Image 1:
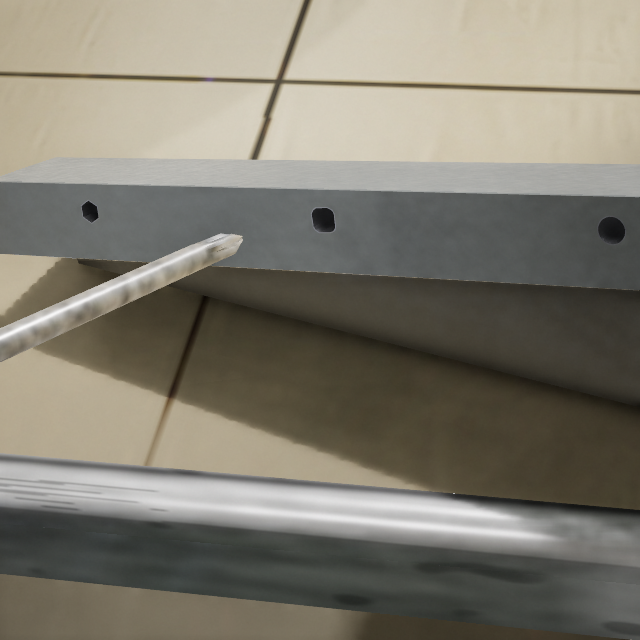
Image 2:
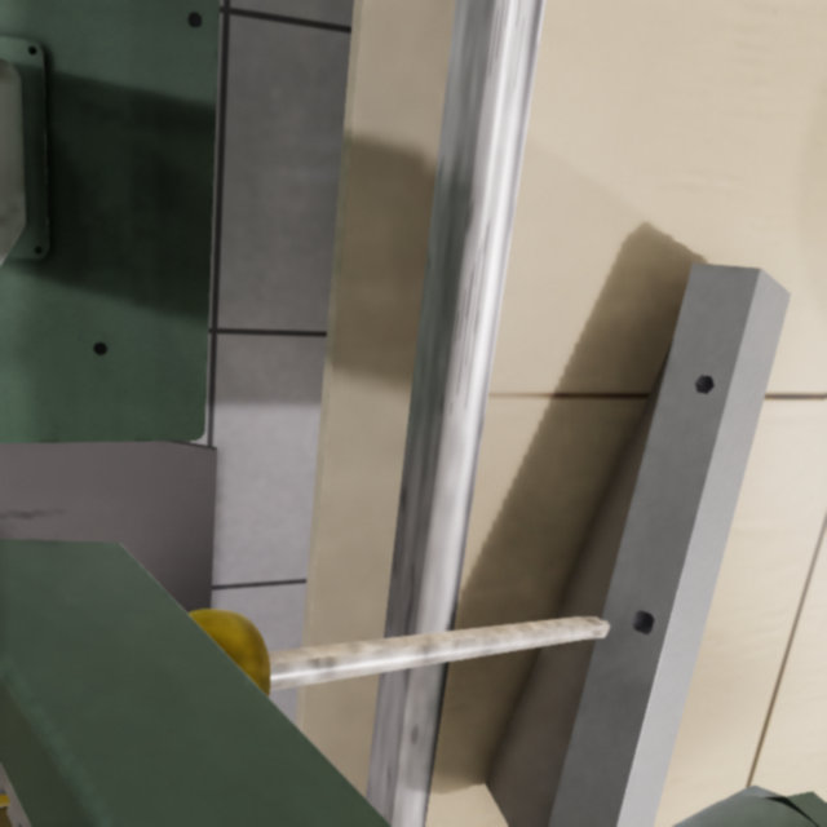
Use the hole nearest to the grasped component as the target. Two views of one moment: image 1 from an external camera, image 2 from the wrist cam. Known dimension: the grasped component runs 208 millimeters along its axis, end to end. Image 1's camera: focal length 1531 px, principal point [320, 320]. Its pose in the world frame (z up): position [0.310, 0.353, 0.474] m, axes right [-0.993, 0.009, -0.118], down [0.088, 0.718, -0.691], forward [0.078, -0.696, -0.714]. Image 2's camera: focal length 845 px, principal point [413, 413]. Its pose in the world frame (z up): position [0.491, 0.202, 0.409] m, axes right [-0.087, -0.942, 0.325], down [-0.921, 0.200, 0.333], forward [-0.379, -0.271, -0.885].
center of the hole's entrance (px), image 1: [323, 220]
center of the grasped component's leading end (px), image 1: [240, 238]
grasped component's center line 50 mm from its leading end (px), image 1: [97, 302]
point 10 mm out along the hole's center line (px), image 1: [301, 231]
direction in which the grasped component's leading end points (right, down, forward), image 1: [0.51, -0.29, 0.81]
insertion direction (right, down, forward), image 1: [0.52, -0.31, 0.80]
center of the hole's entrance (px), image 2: [643, 622]
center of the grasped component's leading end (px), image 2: [607, 626]
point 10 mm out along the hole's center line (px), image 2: [628, 623]
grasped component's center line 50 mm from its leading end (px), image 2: [504, 639]
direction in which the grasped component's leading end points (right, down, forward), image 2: [0.62, 0.14, 0.77]
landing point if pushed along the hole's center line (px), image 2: [658, 621]
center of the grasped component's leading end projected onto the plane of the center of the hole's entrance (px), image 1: [315, 202]
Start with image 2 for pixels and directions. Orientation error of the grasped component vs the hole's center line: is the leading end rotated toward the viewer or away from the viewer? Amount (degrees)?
away, 1 degree
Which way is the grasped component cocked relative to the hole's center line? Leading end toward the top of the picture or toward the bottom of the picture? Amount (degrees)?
up, 1 degree
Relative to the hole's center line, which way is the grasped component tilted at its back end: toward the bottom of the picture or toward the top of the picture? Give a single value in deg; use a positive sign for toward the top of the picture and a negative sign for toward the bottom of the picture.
-1
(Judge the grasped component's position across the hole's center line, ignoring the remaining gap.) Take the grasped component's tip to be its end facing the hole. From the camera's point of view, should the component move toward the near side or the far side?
Toward the far side.
